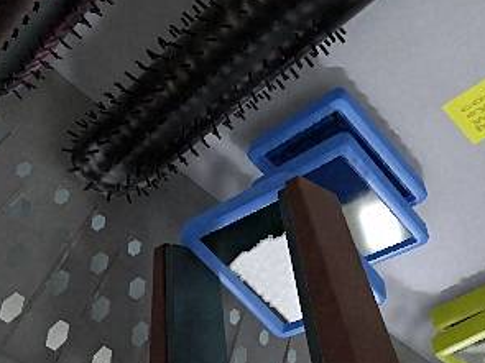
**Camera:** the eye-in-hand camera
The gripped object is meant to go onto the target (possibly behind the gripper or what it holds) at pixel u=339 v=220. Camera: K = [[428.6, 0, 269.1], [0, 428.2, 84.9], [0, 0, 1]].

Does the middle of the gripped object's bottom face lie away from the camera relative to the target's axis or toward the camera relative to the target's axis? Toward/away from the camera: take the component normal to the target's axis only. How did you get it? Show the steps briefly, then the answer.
Leading end at (284, 252), target at (339, 220)
Gap along the axis ≈ 16.7 mm
Pushed straight on, it lands at (288, 212)
Its miss has a component of 4.6 px toward the camera
Scale that way ≈ 2.11 px/mm
Offset = 4.6 / 2.11 = 2.2 mm
Answer: Toward
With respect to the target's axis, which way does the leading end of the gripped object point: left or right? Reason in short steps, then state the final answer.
Leading end at (284, 252)
10 mm back along its center line: (281, 279)
If it were straight, that would be at (282, 280)
The difference has a component of 1.3 px left
At about 3.42 px/mm, that's 1.3 / 3.42 = 0.4 mm
Its tail end leans asin(0.4 / 10) = 2° that way, so its leading end points right
Answer: Right
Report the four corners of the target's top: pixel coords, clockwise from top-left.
(245, 195), (347, 141), (431, 244), (332, 283)
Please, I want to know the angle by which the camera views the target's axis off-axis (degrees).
46°
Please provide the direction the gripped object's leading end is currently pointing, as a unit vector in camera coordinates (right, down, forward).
[0.14, -0.45, 0.88]
